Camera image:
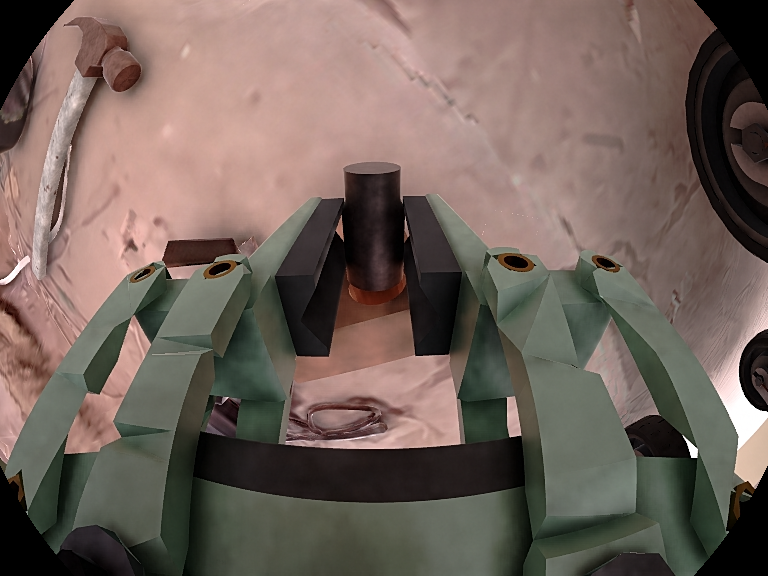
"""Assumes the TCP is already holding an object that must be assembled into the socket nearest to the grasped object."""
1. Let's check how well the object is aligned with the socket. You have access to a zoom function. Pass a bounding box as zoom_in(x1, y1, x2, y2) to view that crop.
zoom_in(250, 140, 460, 350)
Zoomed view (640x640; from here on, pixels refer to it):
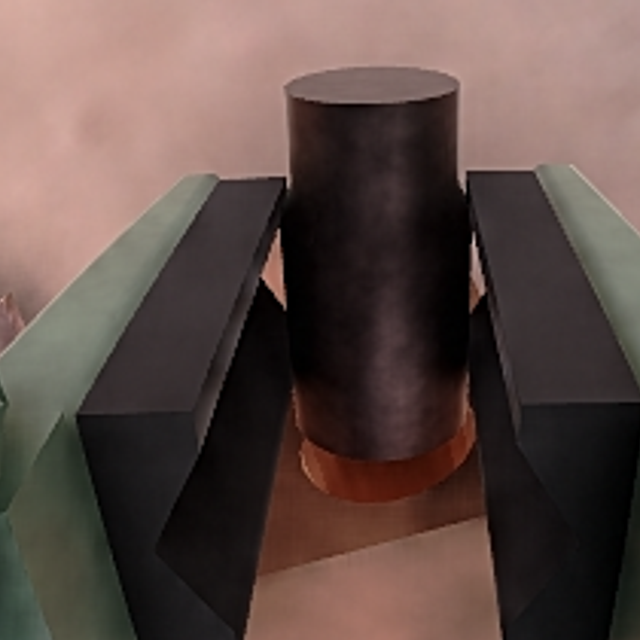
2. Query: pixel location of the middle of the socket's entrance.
[387, 436]
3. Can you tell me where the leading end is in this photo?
[380, 409]
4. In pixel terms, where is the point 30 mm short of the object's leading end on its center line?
[373, 160]
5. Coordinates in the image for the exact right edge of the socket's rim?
[473, 411]
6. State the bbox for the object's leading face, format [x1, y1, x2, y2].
[295, 365, 466, 461]
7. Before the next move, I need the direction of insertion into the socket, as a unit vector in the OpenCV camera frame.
[0.19, 0.71, 0.68]
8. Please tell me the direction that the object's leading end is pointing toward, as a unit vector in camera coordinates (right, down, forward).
[0.01, 0.81, 0.59]
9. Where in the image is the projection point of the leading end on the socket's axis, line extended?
[380, 413]
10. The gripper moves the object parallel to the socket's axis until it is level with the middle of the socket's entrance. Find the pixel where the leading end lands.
[387, 432]
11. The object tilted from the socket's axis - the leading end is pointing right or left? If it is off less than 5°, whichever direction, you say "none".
left
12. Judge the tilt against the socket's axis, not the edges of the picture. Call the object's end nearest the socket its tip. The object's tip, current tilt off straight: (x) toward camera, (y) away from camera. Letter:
x
